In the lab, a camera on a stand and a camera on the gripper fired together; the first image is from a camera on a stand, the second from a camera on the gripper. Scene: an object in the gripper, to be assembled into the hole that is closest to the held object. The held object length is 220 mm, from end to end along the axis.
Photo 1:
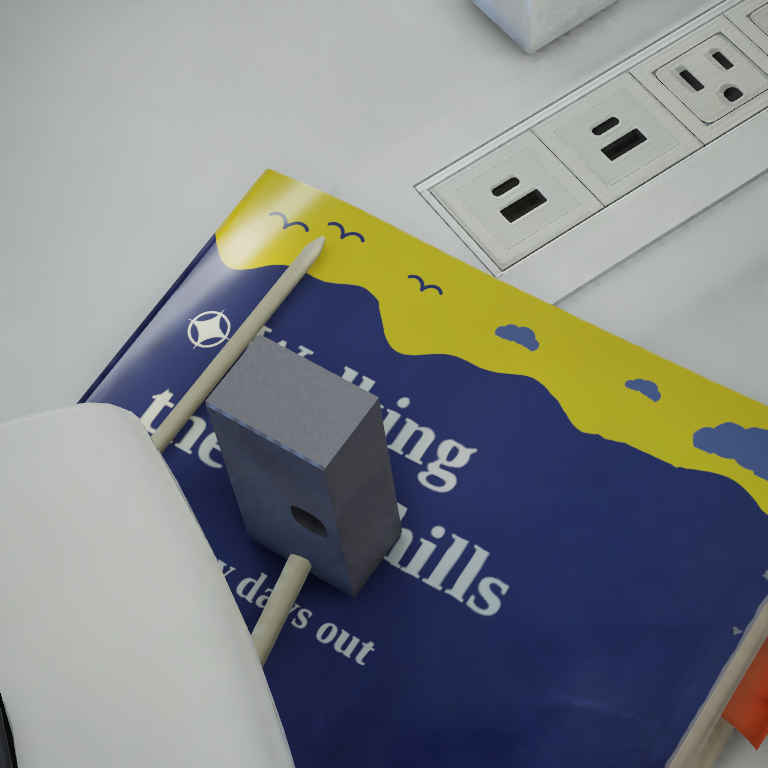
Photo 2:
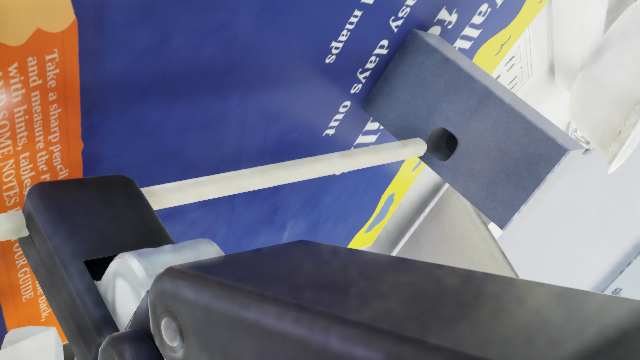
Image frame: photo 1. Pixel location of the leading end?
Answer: (301,559)
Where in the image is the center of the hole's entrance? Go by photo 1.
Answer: (309,521)
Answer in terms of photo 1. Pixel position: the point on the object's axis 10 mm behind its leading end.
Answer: (282,598)
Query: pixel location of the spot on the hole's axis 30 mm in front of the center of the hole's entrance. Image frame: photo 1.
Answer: (232,623)
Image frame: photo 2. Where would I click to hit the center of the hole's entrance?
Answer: (441,144)
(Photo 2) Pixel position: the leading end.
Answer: (419,146)
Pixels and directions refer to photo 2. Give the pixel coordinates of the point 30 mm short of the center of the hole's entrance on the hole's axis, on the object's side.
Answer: (400,147)
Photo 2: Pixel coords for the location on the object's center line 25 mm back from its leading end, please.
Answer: (371,156)
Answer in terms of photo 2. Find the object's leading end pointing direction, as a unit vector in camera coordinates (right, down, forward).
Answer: [0.67, -0.14, 0.73]
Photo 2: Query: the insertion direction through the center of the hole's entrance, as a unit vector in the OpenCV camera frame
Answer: [0.54, -0.08, 0.84]
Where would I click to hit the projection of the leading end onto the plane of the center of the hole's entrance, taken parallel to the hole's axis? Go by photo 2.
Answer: (429,145)
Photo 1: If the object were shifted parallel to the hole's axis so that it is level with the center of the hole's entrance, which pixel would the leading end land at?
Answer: (321,533)
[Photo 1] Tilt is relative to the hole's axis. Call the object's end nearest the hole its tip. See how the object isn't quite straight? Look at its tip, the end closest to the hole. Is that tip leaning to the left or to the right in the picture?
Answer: Left
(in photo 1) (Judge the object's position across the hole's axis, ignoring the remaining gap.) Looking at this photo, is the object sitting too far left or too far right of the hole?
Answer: It's sitting too far right.
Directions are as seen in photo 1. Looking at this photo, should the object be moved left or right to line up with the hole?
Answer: It should be moved left.
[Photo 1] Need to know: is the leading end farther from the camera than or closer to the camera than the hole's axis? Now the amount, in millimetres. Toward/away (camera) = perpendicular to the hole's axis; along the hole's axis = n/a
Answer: 2 mm farther
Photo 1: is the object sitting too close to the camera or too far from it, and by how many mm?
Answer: too far from the camera, 2 mm
